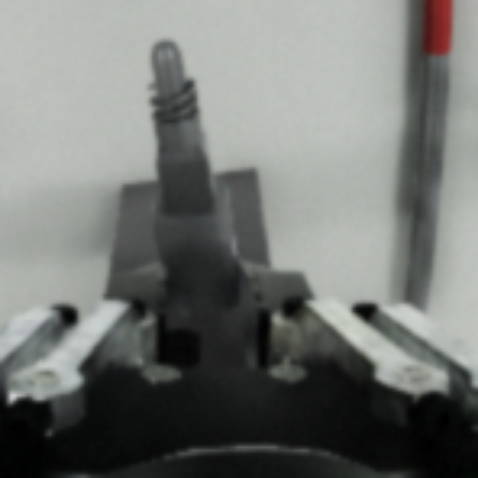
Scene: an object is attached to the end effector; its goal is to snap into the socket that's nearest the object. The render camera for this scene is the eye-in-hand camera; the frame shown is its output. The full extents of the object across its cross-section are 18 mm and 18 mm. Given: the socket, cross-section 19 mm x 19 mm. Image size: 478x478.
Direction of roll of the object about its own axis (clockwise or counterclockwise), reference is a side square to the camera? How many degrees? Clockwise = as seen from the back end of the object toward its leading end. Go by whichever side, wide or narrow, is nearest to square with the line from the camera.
Clockwise, 5.2°

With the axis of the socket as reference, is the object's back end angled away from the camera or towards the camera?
Towards

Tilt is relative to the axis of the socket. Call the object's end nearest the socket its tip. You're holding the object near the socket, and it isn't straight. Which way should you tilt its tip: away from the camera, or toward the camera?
toward

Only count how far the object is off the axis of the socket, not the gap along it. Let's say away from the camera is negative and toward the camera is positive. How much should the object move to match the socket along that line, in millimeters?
+6 mm

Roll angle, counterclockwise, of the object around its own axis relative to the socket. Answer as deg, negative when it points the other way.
-0.7

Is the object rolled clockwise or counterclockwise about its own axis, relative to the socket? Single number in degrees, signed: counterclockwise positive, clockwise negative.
-0.7

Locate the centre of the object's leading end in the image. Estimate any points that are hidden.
(205, 292)

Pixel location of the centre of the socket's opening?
(163, 351)

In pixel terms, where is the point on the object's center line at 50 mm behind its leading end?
(177, 121)

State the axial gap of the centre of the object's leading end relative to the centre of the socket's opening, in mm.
12 mm

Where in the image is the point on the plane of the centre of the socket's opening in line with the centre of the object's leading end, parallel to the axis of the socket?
(210, 330)

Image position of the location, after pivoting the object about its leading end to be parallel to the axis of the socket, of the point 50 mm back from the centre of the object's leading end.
(178, 114)

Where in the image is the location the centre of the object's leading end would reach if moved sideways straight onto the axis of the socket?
(156, 313)
